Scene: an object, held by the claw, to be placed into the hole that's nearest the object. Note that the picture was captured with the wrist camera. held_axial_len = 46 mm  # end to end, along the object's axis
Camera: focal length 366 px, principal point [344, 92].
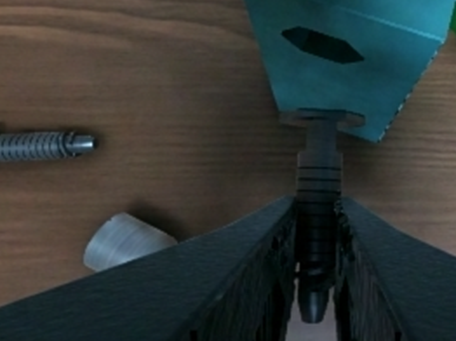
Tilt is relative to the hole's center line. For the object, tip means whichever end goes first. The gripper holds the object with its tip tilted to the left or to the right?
The tip is tilted to the left.

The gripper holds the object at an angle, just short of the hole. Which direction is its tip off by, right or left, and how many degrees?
Left, 17 degrees

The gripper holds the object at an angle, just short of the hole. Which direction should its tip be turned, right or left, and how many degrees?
Right, 17 degrees

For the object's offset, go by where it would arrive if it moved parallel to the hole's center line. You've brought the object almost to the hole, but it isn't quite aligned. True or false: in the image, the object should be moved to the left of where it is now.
True

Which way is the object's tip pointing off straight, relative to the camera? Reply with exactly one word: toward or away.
toward

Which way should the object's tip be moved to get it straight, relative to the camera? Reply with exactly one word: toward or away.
away
